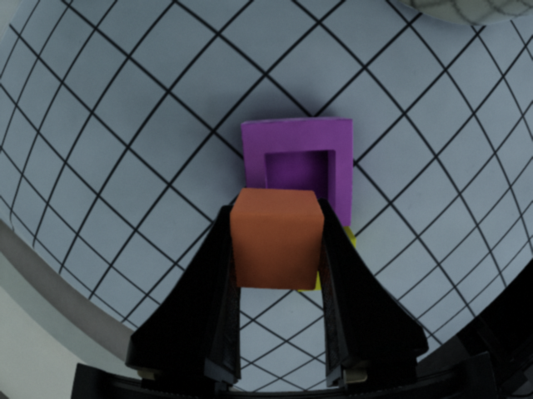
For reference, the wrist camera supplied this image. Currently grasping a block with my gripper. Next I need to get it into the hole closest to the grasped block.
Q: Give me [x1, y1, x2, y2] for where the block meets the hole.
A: [170, 120, 350, 300]
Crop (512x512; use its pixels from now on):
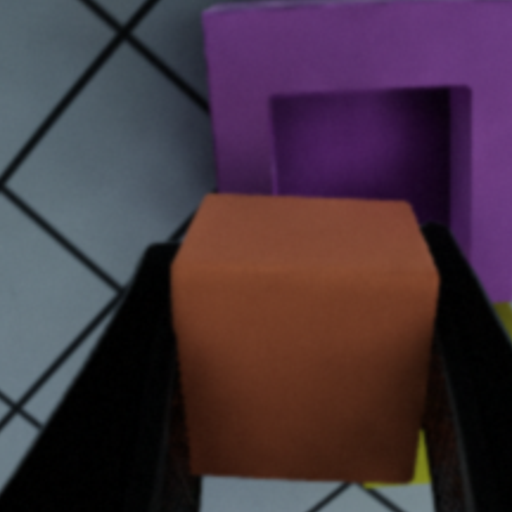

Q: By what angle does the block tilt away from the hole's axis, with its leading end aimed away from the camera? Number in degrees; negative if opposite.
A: 1

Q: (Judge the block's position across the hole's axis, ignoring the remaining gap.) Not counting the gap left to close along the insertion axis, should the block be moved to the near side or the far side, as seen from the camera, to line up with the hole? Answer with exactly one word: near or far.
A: near

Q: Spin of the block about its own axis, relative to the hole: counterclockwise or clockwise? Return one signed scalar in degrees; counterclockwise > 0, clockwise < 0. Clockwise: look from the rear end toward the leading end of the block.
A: -5

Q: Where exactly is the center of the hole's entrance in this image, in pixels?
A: (373, 185)

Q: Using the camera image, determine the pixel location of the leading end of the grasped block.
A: (303, 288)

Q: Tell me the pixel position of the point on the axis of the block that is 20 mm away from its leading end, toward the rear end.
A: (301, 340)

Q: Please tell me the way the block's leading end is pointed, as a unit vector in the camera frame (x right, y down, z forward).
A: [0.05, -0.31, 0.95]

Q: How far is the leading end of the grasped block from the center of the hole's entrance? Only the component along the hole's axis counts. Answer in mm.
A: 11 mm

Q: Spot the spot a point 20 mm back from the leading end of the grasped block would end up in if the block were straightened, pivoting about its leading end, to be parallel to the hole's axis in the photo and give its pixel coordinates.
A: (305, 342)

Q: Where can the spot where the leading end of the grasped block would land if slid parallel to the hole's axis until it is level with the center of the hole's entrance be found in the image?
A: (302, 265)
